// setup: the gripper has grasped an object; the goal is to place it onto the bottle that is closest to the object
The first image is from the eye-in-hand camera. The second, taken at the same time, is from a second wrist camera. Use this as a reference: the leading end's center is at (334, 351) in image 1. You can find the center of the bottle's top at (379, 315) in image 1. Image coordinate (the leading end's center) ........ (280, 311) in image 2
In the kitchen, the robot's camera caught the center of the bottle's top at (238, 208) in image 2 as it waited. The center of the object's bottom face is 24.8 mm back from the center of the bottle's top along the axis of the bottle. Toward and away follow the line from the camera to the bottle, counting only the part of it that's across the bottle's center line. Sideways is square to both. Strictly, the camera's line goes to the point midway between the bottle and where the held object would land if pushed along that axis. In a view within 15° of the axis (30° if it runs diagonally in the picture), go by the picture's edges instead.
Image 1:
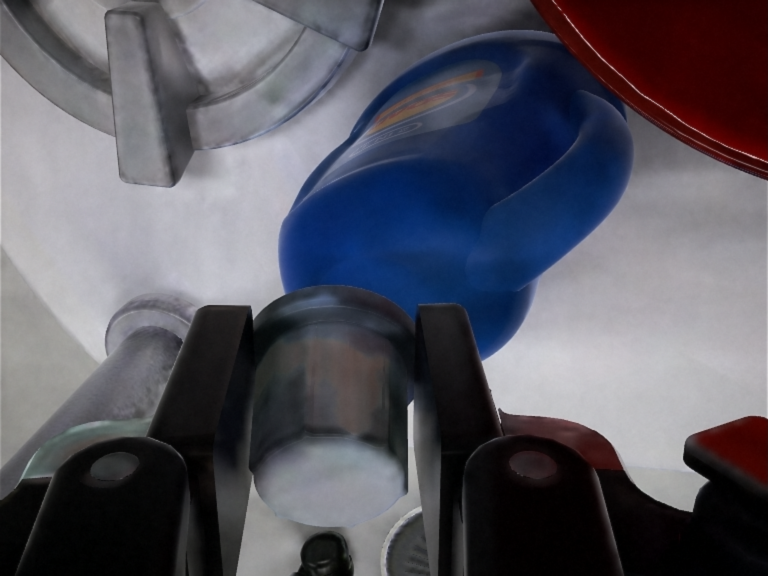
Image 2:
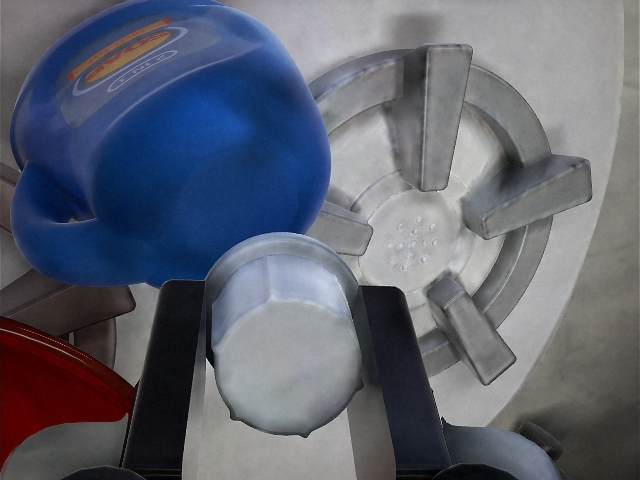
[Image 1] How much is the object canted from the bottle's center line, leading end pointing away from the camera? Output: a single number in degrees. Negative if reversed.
-2
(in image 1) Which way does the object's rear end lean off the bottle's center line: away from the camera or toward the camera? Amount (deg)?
2 degrees away
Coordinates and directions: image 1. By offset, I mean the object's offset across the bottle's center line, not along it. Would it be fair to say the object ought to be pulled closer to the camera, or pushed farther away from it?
pushed
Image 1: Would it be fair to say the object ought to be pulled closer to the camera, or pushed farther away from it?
pushed
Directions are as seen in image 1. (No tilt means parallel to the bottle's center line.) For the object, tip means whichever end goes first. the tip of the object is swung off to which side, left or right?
left
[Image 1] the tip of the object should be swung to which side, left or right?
right
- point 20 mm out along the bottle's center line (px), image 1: (342, 379)
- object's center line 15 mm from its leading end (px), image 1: (331, 430)
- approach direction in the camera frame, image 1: [0.28, -0.47, 0.84]
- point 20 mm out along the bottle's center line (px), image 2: (274, 252)
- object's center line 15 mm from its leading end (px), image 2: (285, 344)
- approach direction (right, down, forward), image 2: [-0.38, -0.38, 0.84]
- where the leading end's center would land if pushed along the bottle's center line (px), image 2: (235, 249)
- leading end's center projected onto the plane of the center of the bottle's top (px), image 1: (381, 274)
